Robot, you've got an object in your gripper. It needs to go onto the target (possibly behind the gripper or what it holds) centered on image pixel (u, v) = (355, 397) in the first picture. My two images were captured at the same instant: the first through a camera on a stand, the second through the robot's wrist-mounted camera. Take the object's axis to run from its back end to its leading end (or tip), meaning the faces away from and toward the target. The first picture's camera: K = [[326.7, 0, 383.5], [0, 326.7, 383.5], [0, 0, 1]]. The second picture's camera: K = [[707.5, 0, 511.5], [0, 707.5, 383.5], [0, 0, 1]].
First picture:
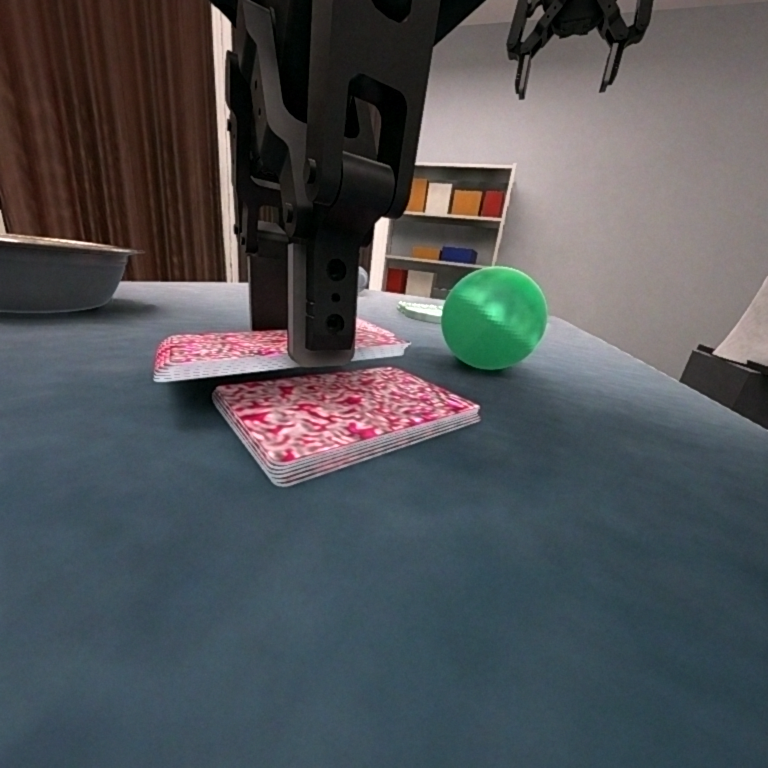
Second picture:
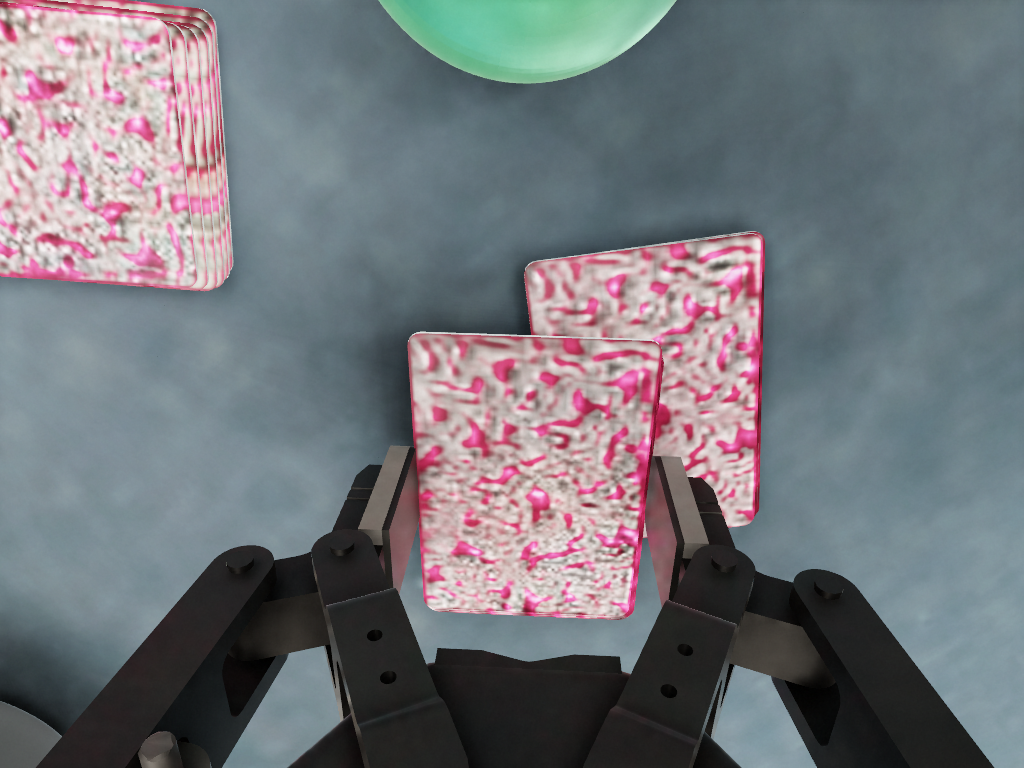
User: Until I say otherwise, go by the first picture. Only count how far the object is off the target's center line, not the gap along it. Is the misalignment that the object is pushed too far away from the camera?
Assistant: Yes
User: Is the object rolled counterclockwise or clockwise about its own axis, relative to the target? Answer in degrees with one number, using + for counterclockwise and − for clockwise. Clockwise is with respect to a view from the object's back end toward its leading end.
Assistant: -7
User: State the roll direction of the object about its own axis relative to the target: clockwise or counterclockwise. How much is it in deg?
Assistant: Clockwise, 7 degrees
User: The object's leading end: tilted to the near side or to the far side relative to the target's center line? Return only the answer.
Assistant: Near side
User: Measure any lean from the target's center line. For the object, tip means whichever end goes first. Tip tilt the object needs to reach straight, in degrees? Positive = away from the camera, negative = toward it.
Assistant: +3°
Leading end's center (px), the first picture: (281, 350)
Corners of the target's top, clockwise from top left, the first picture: (211, 386), (392, 365), (485, 406), (273, 467)
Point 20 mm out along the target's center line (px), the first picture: (360, 347)
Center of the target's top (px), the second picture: (650, 407)
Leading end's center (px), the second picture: (535, 493)
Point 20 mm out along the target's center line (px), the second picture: (667, 445)
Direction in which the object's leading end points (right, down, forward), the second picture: [0.05, -0.49, 0.87]
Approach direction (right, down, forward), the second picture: [-0.03, -0.43, 0.90]
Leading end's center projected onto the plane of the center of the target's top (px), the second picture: (532, 471)
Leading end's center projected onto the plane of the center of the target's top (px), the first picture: (281, 375)
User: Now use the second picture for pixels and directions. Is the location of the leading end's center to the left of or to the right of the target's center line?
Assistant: Left
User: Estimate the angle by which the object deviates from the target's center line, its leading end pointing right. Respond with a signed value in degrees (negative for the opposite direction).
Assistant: 5
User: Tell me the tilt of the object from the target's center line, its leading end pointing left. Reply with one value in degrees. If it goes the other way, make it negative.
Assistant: -5
